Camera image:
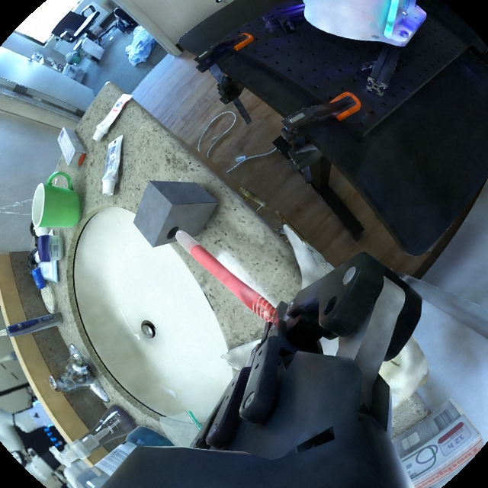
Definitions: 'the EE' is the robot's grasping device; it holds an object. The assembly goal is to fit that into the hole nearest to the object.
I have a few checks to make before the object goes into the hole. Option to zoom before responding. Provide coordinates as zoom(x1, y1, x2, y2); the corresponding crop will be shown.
zoom(130, 190, 230, 290)
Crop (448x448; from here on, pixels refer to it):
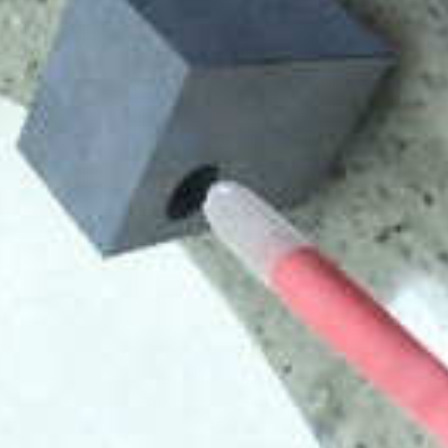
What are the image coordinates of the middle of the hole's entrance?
(192, 193)
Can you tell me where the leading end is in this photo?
(214, 195)
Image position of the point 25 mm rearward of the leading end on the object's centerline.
(285, 261)
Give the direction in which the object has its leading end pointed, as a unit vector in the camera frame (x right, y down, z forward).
[-0.72, -0.53, 0.45]
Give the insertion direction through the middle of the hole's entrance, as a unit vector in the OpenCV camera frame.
[-0.72, -0.66, 0.22]
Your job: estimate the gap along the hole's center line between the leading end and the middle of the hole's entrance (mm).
4
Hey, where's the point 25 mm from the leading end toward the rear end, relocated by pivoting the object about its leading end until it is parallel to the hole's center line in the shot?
(292, 278)
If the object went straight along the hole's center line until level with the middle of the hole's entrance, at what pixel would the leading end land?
(202, 182)
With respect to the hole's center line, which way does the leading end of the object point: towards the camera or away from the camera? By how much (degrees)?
15° away
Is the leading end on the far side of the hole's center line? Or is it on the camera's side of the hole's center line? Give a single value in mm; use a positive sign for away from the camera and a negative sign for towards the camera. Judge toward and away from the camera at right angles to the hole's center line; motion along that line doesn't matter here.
0
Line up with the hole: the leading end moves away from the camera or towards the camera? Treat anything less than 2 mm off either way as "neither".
neither
